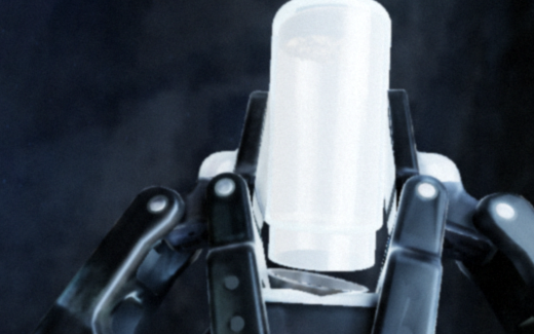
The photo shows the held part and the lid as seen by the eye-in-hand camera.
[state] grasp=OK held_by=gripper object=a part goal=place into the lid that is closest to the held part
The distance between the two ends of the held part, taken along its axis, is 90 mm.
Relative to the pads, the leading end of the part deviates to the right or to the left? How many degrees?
1° left
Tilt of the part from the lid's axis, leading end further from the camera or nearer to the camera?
further
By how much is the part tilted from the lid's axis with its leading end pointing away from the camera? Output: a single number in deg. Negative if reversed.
8
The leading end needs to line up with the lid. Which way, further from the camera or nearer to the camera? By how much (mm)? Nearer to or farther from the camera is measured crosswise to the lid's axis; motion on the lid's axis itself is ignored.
Can't tell exactly from this view: somewhere between 16 mm further and 32 mm further. A closer look or another angle would help.
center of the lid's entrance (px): (316, 279)
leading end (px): (320, 258)
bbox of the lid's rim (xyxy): [269, 269, 364, 291]
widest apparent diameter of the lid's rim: 97 px
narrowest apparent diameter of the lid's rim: 12 px
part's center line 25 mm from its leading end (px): (323, 190)
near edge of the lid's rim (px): (315, 286)
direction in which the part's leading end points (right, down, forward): [-0.04, 1.00, 0.01]
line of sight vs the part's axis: 78°
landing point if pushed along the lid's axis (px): (316, 287)
